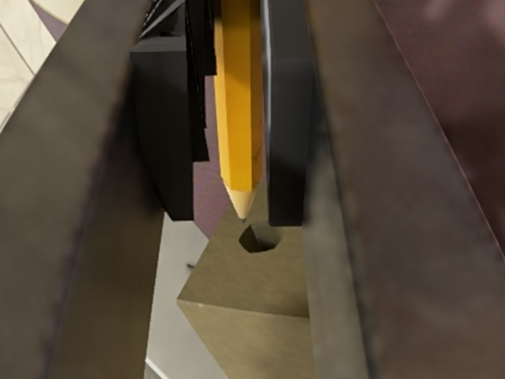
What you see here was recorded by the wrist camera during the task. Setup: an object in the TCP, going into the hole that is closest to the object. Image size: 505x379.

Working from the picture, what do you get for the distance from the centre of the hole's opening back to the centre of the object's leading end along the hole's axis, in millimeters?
6

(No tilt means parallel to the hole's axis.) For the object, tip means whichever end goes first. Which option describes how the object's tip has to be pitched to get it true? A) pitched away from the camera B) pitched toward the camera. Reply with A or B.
B

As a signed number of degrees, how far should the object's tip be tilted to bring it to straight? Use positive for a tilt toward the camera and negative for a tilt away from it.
+17.2°

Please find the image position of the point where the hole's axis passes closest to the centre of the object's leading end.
x=254, y=219

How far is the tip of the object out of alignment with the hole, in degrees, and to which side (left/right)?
11.4 degrees, left

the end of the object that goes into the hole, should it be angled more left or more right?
right

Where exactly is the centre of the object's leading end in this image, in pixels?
x=243, y=222

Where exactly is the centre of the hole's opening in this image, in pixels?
x=261, y=236

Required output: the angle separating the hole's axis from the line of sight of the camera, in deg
46.2
